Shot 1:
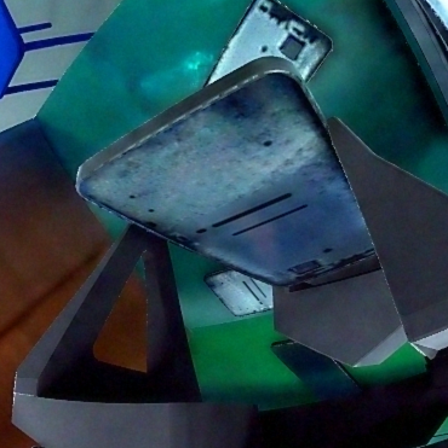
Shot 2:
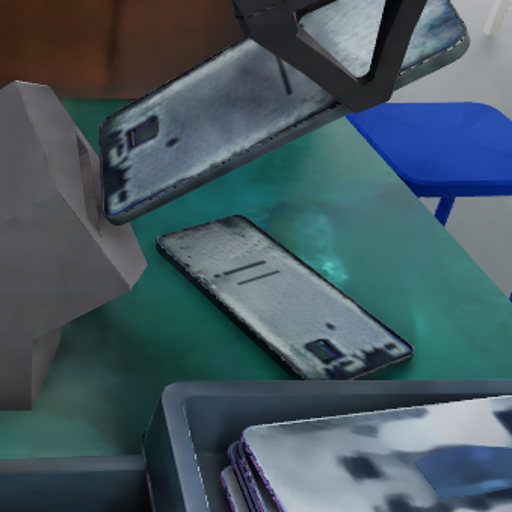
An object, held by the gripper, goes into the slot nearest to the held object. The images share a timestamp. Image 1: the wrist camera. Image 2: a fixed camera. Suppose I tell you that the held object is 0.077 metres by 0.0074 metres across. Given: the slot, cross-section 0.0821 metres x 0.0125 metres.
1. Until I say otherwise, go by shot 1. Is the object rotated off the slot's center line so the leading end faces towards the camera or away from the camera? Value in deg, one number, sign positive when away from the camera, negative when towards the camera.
+9
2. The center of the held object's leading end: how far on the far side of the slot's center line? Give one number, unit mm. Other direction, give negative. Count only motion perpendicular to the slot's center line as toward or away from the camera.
+2
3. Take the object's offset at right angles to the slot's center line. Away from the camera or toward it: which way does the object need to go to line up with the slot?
toward
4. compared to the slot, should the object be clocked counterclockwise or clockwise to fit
clockwise
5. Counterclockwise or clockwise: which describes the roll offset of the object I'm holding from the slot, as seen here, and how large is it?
Counterclockwise, 8°.
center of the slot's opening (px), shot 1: x=341, y=271
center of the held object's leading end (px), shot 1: x=333, y=266
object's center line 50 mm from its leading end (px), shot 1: x=307, y=245
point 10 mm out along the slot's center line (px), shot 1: x=334, y=267
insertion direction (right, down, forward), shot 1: [0.60, 0.47, 0.65]
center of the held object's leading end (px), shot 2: x=103, y=173
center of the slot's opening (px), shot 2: x=87, y=180
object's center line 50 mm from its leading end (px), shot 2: x=192, y=126
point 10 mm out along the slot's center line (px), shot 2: x=104, y=170
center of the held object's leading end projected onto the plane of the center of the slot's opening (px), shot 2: x=89, y=181
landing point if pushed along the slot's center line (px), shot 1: x=338, y=268
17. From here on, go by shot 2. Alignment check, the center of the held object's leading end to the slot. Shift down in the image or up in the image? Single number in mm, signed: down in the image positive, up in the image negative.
-1
